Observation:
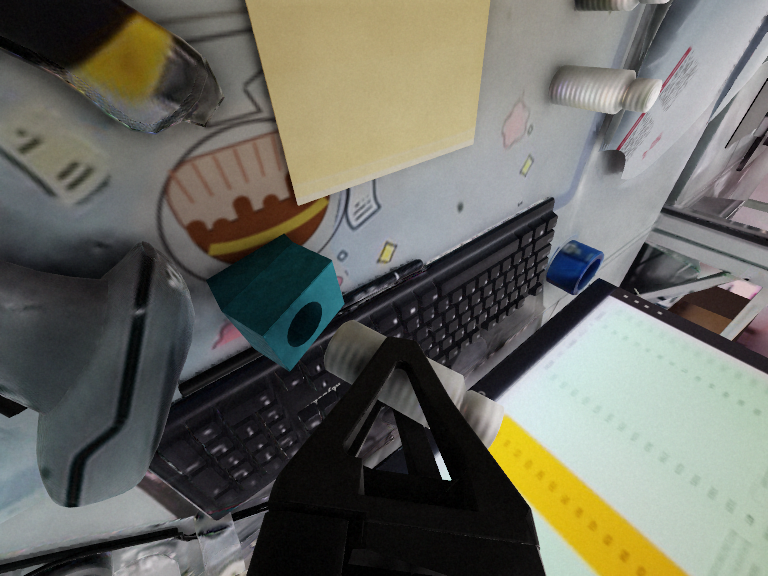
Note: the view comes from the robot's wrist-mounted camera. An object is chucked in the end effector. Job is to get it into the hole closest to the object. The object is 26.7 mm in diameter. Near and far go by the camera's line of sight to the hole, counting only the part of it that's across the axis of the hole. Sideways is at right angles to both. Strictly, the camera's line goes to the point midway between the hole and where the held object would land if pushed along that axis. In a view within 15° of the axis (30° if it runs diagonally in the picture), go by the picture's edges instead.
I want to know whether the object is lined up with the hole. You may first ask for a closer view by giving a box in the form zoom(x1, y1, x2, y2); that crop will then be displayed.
zoom(160, 140, 560, 540)
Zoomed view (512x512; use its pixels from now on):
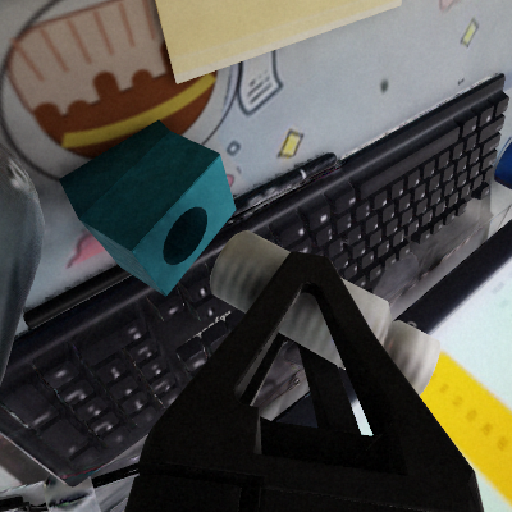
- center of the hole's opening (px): x=186, y=236
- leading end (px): x=227, y=260
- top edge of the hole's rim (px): x=203, y=208
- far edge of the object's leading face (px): x=235, y=264
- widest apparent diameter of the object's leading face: 70 px
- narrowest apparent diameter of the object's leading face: 21 px
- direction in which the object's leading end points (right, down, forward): [-0.88, -0.41, 0.25]
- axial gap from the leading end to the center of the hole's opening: 27.5 mm
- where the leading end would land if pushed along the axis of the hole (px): x=172, y=229
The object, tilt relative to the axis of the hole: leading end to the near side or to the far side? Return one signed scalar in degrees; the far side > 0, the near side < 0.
-6
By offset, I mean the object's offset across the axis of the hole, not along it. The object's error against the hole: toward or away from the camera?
Toward
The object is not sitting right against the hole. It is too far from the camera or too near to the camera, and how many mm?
Too near to the camera, by 12.2 mm.
